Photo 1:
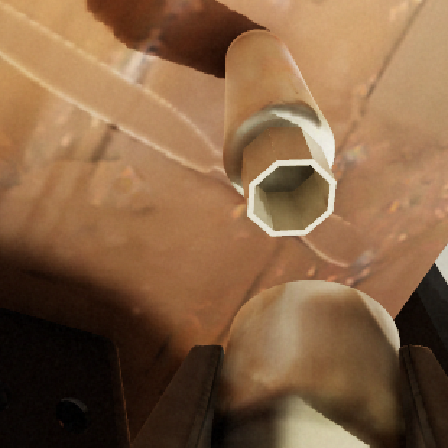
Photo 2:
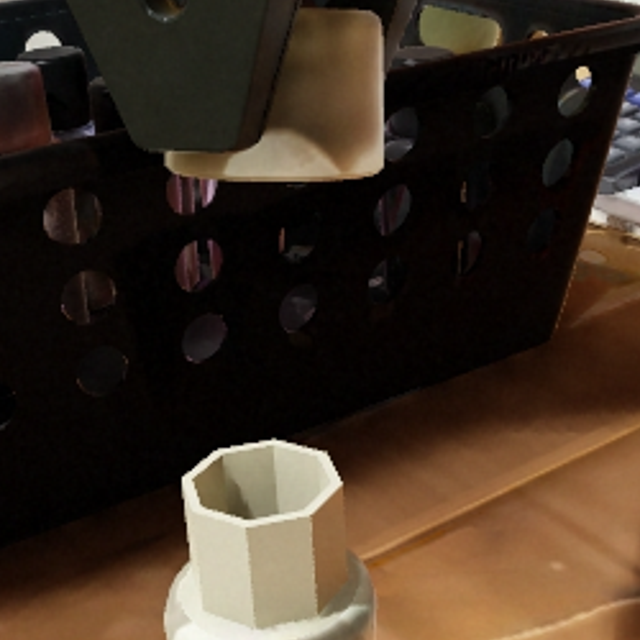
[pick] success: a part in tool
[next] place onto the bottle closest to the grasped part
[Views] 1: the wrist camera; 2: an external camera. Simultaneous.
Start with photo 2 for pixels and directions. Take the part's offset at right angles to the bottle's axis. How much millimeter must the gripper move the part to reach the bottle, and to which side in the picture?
4.9 mm to the left
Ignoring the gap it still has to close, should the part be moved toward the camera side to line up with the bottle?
Yes
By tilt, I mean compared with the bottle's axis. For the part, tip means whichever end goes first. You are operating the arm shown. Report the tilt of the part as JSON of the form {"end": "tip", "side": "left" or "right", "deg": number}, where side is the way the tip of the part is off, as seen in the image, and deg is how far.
{"end": "tip", "side": "left", "deg": 4.3}
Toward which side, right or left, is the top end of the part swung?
right
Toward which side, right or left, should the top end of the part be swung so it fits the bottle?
left
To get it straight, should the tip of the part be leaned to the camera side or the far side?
Lean it 14.0° to the far side.
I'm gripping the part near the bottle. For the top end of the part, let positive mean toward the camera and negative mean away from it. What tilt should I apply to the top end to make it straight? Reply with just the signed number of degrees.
14.0
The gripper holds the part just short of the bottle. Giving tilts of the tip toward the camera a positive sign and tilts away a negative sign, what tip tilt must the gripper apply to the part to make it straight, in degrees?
-14.0°
